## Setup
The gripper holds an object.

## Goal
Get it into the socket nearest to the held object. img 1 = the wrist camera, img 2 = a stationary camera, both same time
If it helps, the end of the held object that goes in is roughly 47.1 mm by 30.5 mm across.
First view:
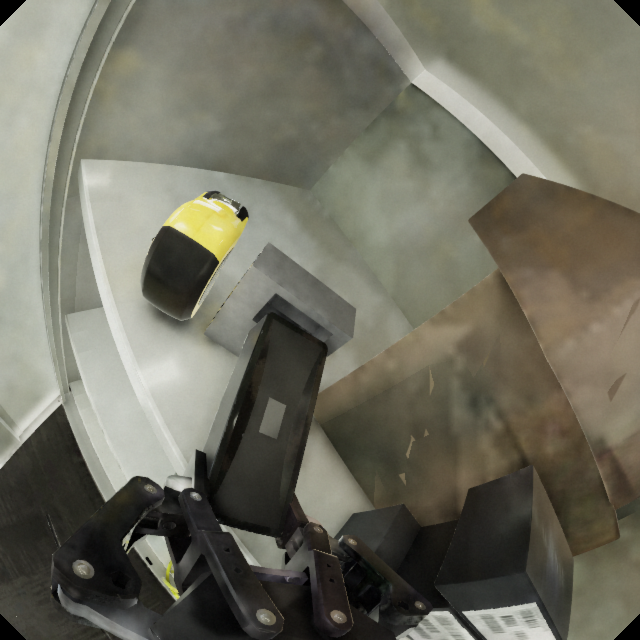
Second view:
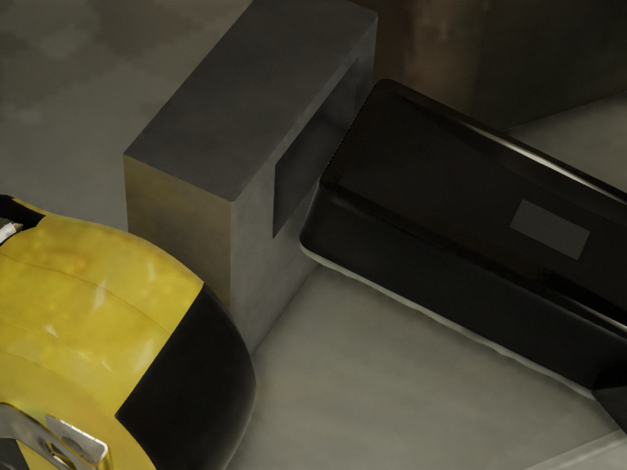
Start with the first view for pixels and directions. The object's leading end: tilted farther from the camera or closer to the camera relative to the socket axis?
Closer
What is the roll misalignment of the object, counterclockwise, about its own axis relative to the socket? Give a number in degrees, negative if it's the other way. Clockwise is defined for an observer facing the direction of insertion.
0.1
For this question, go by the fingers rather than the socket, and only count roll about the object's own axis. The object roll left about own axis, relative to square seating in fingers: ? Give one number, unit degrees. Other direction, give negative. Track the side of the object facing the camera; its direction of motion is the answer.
-1.5
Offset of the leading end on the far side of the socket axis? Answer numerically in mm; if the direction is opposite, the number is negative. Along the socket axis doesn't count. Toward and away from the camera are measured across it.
3.7
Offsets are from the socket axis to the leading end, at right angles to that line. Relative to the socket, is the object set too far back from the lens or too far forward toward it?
Too far back from the lens, 3.7 mm.
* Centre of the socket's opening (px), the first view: (291, 327)
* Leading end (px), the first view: (288, 336)
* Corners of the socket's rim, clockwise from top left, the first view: (275, 292), (333, 334), (306, 356), (251, 319)
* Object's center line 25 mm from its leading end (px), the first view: (278, 368)
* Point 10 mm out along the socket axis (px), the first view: (288, 336)
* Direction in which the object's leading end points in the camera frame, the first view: [0.20, -0.76, 0.61]
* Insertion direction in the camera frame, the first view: [0.16, -0.63, 0.76]
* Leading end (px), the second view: (336, 161)
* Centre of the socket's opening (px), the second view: (315, 147)
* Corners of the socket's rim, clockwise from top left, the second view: (359, 55), (352, 131), (272, 240), (274, 165)
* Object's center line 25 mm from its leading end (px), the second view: (416, 200)
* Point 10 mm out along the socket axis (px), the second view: (347, 161)
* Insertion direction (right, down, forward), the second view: [-0.88, -0.39, 0.28]
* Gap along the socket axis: 5.9 mm
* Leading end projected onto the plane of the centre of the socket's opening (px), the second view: (317, 153)
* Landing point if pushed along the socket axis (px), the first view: (290, 330)
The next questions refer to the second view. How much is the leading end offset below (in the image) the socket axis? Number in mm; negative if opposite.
1.2
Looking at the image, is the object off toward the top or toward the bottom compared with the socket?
It's off toward the bottom of the image.
